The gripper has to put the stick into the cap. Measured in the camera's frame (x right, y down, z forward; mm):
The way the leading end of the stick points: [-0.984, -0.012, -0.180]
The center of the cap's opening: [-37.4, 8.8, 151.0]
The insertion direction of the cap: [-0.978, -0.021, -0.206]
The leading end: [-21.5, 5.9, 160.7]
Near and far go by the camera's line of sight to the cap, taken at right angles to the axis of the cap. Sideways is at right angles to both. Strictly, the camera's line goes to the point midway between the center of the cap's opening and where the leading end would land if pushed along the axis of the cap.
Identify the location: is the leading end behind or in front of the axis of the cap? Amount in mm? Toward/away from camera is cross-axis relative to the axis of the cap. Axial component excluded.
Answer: Behind, 6.0 mm
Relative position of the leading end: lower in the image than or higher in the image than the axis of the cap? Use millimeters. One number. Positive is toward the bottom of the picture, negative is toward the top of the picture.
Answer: -3.5
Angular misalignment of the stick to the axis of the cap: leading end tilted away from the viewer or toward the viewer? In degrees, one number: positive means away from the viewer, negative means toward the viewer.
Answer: +1.6
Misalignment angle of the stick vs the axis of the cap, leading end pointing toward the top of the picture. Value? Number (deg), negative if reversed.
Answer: -0.4
